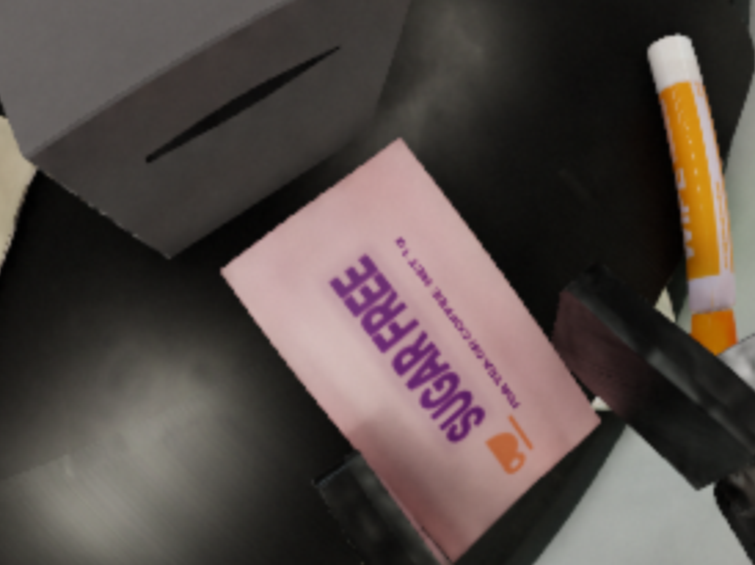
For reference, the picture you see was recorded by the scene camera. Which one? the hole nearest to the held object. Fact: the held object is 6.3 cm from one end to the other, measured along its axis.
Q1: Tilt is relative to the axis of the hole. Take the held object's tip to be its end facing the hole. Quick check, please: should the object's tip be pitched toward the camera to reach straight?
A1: No
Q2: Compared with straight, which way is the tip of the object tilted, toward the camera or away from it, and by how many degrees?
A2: Toward the camera, 6°
